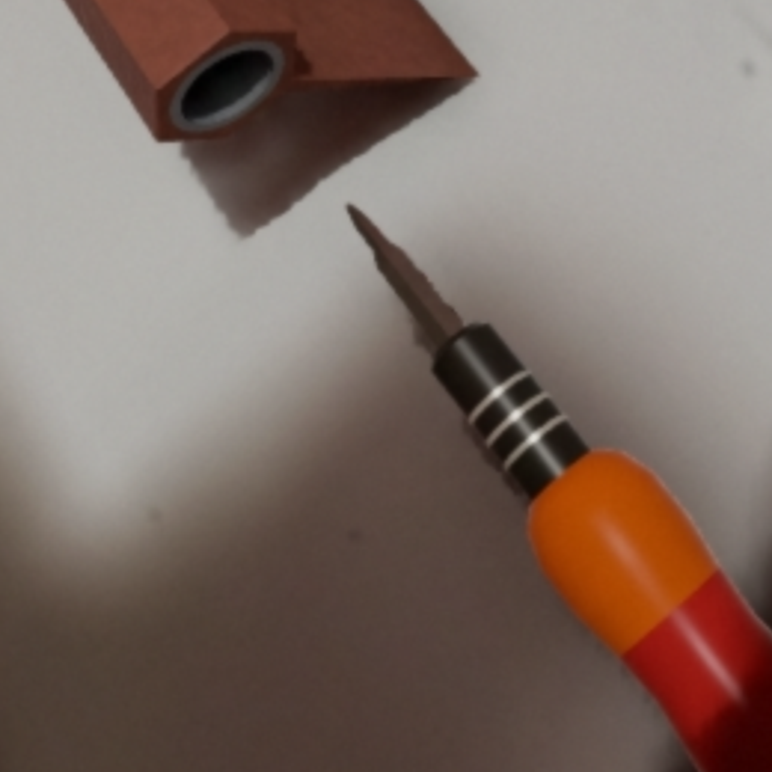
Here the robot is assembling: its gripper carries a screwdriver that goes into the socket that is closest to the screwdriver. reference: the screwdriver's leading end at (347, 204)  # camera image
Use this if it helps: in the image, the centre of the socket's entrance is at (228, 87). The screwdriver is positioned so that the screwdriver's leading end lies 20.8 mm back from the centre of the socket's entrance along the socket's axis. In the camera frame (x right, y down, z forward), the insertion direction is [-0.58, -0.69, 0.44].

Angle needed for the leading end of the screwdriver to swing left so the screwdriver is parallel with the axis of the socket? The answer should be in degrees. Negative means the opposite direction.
-2

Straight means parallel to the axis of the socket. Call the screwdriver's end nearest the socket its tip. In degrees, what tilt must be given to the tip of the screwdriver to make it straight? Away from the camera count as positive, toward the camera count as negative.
+5°

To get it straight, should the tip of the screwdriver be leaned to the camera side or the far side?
Lean it 5° to the far side.

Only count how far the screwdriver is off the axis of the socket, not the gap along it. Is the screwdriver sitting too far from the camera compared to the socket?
Yes

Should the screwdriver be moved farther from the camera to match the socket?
No
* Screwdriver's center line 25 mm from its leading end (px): (471, 361)
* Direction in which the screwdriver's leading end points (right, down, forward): [-0.62, -0.70, 0.35]
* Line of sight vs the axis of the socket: 59°
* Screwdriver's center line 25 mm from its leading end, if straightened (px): (462, 362)
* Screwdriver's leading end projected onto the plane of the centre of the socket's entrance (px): (263, 87)
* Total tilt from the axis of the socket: 5°
